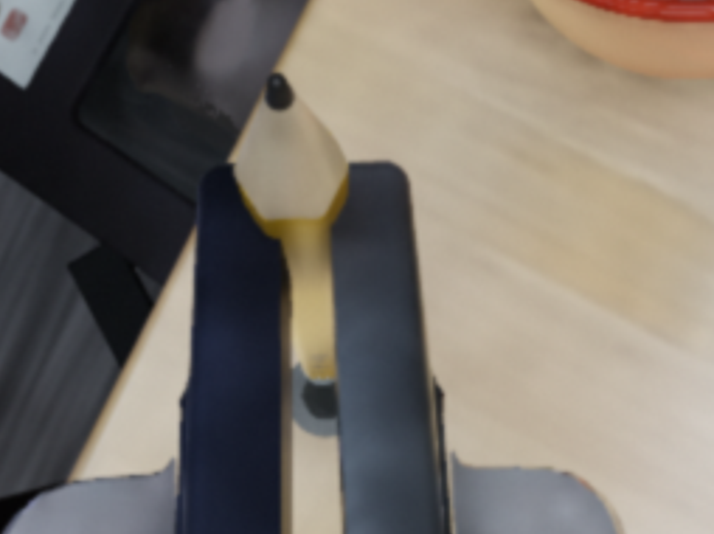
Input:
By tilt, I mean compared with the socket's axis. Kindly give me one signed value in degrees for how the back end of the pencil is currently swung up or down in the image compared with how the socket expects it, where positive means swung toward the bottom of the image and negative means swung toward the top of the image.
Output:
-8°
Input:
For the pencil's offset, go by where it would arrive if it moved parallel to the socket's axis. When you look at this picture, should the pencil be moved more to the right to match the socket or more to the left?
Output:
left
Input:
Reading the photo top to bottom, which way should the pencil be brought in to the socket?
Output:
Toward the bottom
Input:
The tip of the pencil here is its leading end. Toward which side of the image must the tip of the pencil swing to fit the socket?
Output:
Right
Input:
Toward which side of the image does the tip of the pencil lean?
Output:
Left
